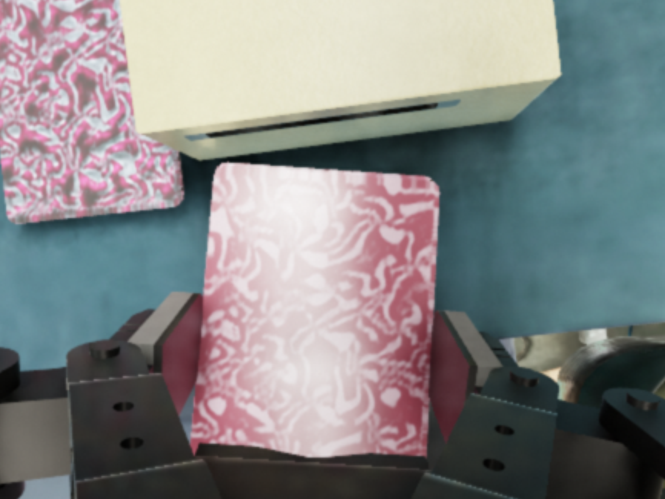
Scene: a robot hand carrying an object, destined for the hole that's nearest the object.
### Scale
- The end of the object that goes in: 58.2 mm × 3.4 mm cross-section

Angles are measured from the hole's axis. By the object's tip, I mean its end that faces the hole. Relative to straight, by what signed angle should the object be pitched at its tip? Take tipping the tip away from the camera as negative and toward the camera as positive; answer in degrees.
+7°
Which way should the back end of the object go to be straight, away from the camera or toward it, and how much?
Away from the camera, 7 degrees.
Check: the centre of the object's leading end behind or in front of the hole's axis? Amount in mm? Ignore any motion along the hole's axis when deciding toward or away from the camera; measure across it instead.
in front, 2.2 mm
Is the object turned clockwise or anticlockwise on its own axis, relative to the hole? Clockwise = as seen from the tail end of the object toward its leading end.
clockwise
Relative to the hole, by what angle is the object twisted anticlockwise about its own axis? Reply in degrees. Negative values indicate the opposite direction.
-6
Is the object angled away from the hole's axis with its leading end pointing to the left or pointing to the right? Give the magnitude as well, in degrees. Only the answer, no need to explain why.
right, 10°
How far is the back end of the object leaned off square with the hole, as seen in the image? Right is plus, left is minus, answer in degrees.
-10°
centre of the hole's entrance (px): (321, 120)
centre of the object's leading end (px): (327, 168)
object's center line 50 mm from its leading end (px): (314, 362)
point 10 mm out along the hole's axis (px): (325, 158)
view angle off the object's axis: 76°
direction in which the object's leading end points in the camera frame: [0.06, -0.99, 0.10]
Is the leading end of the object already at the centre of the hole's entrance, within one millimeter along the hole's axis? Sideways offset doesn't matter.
no
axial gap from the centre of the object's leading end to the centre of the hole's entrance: 12.8 mm
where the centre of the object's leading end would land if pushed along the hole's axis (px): (321, 119)
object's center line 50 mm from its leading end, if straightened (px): (350, 358)
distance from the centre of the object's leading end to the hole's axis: 2.2 mm
